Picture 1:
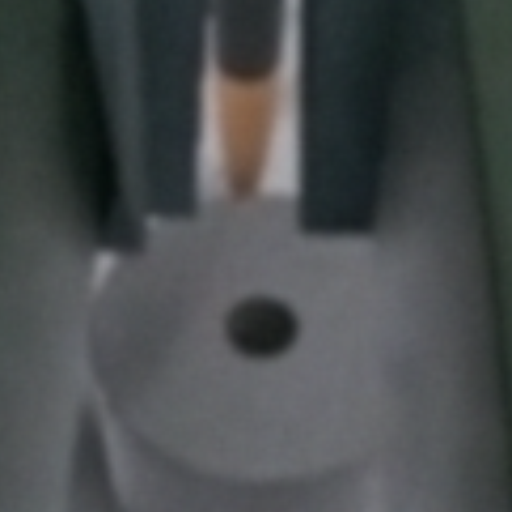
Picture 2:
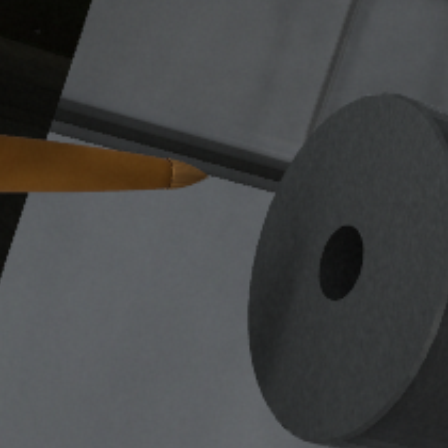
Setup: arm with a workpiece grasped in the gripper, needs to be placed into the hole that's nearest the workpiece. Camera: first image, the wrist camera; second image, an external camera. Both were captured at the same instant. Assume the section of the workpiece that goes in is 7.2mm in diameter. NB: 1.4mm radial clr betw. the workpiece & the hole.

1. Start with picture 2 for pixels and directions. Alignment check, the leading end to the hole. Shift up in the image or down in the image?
Down

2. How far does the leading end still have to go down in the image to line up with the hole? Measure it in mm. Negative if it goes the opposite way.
6.0

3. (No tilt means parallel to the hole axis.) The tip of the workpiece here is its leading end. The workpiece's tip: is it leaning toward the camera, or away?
away

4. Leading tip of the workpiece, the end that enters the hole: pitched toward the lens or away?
Away

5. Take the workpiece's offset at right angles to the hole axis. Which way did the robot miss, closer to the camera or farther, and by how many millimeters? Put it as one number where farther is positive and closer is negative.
+5.6 mm

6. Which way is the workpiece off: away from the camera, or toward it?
away

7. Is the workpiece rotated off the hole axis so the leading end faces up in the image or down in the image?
Up

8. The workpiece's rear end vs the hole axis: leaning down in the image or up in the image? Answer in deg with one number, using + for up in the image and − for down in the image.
-11
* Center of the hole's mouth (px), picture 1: (261, 327)
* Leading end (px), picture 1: (243, 203)
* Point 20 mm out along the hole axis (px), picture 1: (264, 251)
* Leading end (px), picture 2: (208, 176)
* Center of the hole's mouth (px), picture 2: (340, 262)
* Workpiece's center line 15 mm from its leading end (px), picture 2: (106, 170)
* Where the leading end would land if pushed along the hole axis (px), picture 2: (331, 212)
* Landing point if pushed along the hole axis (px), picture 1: (243, 279)

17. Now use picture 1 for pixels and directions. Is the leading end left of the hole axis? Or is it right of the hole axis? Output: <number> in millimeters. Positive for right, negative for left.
-2.7

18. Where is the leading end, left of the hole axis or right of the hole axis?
Left

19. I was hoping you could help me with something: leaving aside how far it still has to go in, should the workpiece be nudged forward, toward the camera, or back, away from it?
forward

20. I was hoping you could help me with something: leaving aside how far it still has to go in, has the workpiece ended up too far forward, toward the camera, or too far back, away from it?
back

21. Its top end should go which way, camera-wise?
Away from the camera.

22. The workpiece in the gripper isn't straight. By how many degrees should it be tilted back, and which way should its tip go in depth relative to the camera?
12°, tip toward the camera
